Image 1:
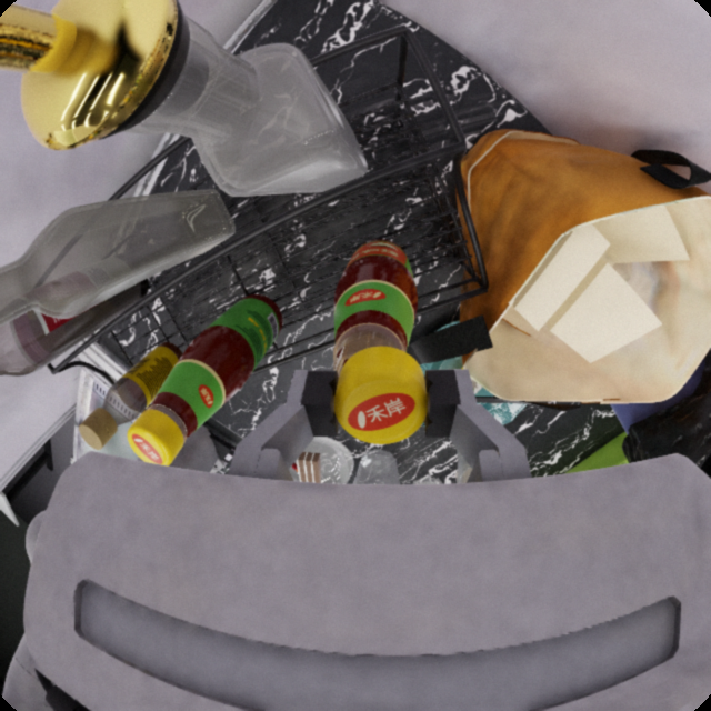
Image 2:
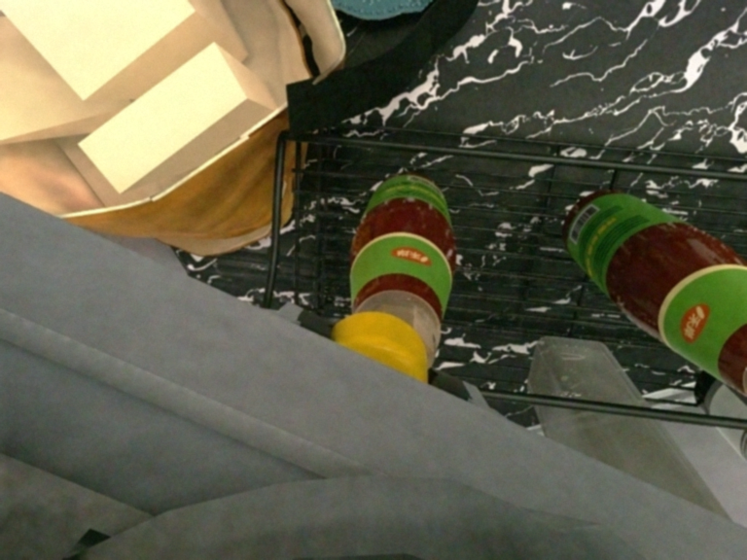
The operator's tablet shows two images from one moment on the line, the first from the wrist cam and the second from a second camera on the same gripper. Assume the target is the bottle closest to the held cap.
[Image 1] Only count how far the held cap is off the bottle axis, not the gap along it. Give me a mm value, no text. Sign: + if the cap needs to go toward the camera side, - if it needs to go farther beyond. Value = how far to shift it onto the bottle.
-0.6
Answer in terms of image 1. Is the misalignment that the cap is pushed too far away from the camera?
No
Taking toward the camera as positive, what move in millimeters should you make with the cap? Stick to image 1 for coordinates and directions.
-0.6 mm
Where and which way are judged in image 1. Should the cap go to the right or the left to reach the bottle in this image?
The left
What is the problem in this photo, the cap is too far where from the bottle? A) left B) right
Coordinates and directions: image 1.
B
